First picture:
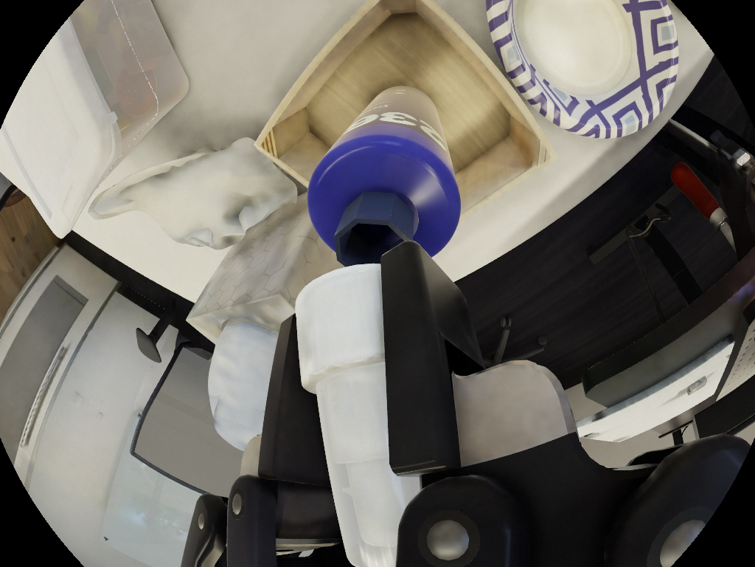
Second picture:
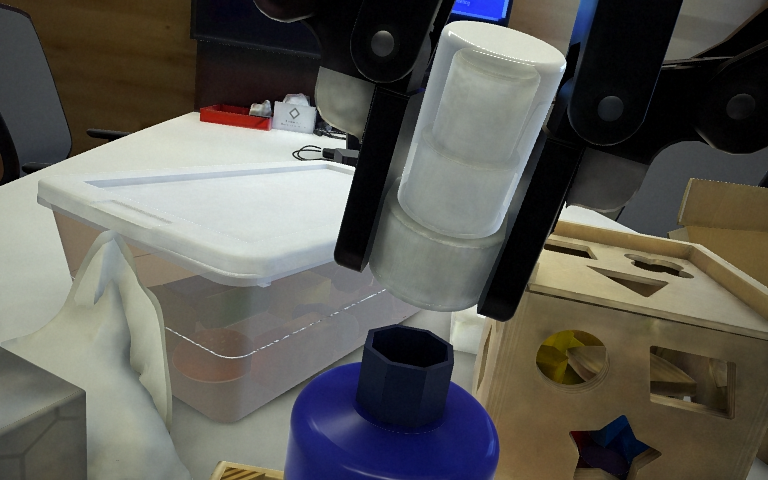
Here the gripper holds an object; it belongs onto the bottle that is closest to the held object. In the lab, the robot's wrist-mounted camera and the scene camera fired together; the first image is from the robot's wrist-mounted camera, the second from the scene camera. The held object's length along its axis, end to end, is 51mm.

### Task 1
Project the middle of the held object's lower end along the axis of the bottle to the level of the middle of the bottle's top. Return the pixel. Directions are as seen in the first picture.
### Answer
(372, 247)
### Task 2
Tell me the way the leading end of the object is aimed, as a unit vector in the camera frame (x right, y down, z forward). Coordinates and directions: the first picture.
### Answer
[-0.19, -0.82, 0.54]
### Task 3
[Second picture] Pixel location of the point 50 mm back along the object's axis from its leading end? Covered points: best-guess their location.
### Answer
(503, 46)
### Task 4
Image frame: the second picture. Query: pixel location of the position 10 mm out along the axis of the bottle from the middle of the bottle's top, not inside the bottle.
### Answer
(416, 306)
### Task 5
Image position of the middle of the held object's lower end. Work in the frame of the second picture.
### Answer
(428, 268)
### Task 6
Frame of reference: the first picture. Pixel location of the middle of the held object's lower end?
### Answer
(359, 303)
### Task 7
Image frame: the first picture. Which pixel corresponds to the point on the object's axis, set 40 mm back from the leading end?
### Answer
(397, 497)
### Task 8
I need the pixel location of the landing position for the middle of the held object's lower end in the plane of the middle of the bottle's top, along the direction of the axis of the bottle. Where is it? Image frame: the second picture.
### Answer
(414, 343)
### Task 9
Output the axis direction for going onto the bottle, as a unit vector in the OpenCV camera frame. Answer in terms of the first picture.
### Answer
[0.13, -0.72, 0.68]
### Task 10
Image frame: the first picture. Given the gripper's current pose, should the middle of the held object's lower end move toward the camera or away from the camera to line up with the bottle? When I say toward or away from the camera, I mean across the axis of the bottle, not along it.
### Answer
away
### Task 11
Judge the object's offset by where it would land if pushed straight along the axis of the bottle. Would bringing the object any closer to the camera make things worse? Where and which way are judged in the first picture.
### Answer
Yes
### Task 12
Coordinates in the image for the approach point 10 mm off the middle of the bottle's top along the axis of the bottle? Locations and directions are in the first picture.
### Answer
(367, 278)
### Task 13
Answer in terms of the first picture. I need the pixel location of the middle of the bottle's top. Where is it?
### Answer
(372, 251)
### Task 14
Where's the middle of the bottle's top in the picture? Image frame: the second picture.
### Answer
(409, 345)
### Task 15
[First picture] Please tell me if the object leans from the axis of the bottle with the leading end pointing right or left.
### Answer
left
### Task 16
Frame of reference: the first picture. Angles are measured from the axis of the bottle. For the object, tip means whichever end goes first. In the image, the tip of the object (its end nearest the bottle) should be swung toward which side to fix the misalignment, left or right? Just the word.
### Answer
right
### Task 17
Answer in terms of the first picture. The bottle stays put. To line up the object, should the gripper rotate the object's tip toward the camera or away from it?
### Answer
Rotate the tip 7° away from the camera.
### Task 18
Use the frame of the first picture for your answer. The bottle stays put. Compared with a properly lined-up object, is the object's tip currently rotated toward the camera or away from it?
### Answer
The tip is rotated 7° toward the camera.
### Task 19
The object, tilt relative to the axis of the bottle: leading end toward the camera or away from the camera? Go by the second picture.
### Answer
away
